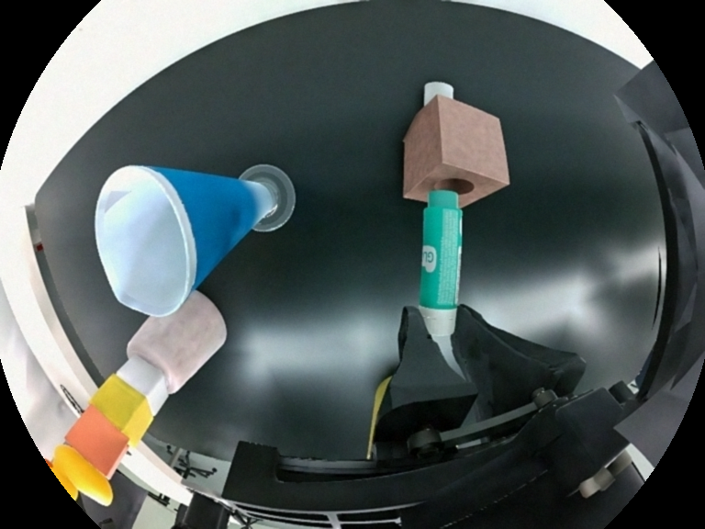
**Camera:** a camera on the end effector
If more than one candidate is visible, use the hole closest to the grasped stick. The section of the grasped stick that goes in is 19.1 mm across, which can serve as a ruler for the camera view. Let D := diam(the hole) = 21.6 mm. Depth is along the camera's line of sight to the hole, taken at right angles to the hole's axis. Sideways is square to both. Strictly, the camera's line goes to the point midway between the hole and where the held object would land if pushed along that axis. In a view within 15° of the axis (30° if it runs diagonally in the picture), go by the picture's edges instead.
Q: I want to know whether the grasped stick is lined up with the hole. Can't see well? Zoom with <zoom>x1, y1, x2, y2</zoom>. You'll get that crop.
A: <zoom>330, 130, 560, 360</zoom>
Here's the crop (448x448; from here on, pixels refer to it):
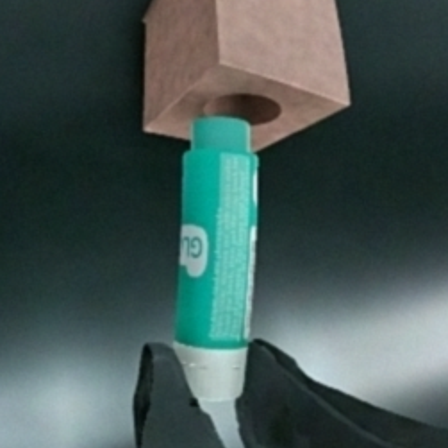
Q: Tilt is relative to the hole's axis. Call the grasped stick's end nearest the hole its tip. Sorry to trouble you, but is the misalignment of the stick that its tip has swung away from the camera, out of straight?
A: No
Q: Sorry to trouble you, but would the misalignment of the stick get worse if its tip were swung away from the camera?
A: No
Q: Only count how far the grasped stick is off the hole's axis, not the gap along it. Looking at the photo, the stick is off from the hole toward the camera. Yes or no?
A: Yes
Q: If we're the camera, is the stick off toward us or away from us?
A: toward us
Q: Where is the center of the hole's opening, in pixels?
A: (242, 110)
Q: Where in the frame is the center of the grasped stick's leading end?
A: (220, 124)
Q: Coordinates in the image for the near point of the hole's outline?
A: (243, 93)
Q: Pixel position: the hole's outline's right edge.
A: (281, 111)
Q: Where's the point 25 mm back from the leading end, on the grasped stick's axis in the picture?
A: (219, 221)
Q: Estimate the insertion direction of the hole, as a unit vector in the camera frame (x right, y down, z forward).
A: [0.09, -0.99, 0.09]
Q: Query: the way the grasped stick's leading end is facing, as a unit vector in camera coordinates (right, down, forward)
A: [0.05, -1.00, -0.04]
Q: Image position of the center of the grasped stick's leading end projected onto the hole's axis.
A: (243, 132)
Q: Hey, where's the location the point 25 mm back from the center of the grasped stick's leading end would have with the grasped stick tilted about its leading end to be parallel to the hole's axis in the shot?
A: (219, 220)
